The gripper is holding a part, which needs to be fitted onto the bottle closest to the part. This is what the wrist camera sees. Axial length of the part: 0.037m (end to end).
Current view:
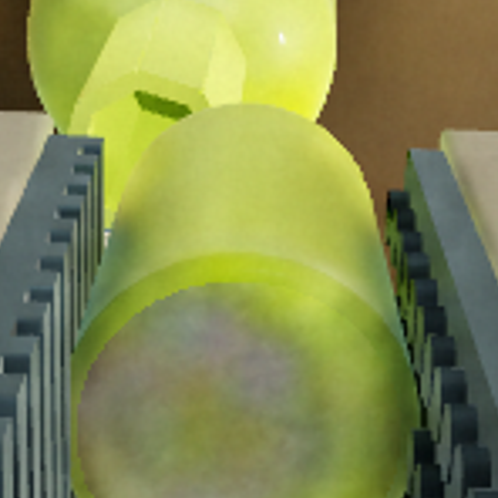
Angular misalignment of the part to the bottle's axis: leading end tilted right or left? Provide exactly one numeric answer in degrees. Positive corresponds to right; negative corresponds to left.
-0.8

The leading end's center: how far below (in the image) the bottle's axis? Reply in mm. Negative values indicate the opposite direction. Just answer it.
0.5

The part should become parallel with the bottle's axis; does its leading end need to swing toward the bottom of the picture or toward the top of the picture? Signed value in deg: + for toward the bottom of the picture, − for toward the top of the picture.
-0.7

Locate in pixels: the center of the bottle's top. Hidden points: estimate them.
[146, 157]

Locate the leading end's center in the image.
[246, 227]

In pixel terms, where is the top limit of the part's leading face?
[244, 98]

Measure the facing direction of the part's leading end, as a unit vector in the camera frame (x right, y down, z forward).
[-0.02, -0.42, 0.91]

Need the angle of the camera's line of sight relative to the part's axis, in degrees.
15.4

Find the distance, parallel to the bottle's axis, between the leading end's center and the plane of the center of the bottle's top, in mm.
Unclear when looking along the axis: about 12 to 26 mm. A side view would help.

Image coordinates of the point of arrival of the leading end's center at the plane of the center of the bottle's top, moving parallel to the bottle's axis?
[251, 163]

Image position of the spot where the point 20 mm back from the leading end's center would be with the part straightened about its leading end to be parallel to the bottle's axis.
[238, 328]

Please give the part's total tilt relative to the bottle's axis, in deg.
1.1
